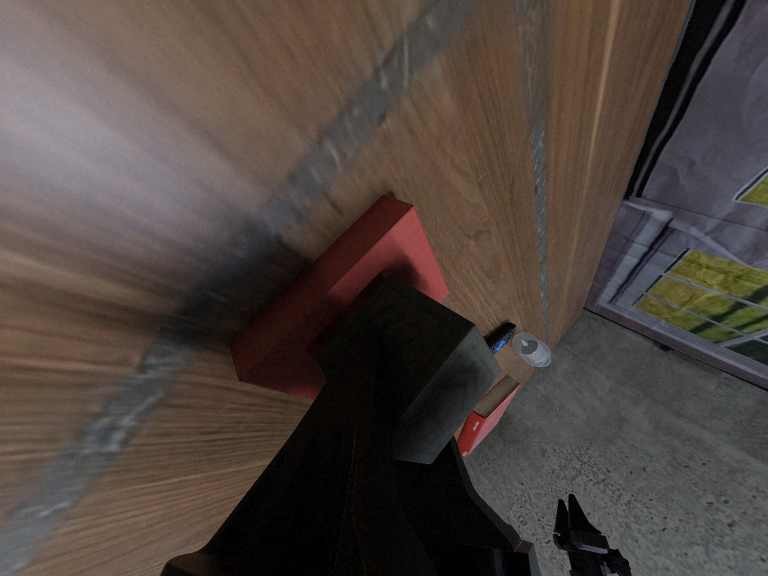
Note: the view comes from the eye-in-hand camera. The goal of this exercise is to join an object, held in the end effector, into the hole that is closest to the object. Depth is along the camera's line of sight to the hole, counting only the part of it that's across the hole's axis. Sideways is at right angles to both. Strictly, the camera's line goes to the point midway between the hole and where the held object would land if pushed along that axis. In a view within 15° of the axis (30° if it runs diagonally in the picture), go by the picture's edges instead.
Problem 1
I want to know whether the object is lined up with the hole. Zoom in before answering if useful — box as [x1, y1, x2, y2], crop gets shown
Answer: [210, 140, 510, 440]
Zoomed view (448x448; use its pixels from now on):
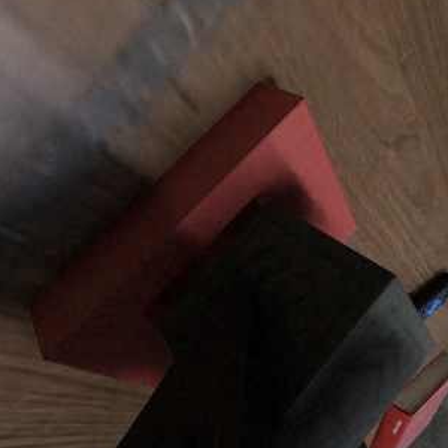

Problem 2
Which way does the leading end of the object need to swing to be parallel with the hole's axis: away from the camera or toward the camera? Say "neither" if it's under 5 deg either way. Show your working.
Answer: Leading end at (254, 293)
50 mm back along its center line: (353, 390)
If it were straight, that would be at (356, 398)
The difference has a component of 6.0 px toward the camera
At about 0.93 px/mm, that's 6.0 / 0.93 = 6.5 mm
Its back end leans asin(6.5 / 50) = 7° that way, so its leading end points away from the camera
Final answer: toward

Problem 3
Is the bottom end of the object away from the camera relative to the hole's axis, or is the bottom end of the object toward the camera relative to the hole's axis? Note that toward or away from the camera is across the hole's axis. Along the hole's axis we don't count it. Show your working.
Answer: Leading end at (254, 293), hole at (238, 281)
Gap along the axis ≈ 13.3 mm
Pushed straight in, it lands at (234, 273)
Its miss has a component of 8.5 px toward the camera
Scale that way ≈ 1.49 px/mm
Offset = 8.5 / 1.49 = 5.7 mm
Final answer: toward

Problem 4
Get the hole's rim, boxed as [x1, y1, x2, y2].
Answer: [139, 189, 309, 353]

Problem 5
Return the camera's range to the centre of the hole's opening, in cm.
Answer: 15.0 cm

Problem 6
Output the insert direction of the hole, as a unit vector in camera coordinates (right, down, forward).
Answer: [-0.60, -0.47, 0.65]

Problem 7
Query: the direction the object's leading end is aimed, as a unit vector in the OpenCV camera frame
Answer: [-0.56, -0.38, 0.74]
